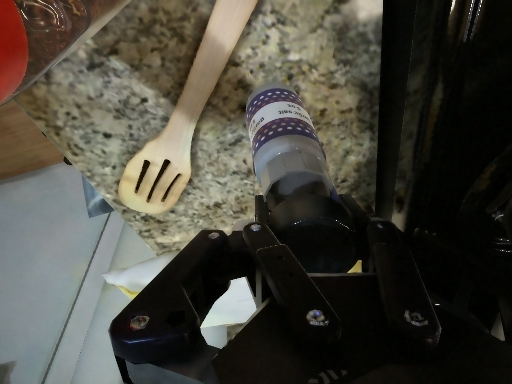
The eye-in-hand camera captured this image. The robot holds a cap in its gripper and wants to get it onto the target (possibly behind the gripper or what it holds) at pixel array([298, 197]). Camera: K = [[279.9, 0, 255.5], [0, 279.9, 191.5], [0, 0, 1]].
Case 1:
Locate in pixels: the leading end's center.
(306, 226)
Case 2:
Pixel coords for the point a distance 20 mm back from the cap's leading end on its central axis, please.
(314, 253)
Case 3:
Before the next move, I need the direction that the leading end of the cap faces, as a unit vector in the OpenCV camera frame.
[-0.02, -0.53, 0.85]
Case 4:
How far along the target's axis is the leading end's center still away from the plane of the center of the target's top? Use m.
0.0138 m
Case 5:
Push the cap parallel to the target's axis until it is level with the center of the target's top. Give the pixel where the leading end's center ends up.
(301, 208)
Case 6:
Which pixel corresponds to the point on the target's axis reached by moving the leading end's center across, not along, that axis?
(303, 215)
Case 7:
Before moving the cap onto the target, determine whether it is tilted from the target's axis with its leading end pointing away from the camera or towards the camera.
Away
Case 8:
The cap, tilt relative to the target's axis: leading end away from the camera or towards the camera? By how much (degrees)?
Away, 11.4°
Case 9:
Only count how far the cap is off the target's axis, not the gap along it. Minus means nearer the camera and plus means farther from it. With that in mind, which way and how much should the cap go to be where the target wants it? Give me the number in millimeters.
-10.0 mm
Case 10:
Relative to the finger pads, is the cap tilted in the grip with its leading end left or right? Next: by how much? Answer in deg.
Left, 0.4°
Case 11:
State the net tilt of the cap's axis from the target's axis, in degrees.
11.5°
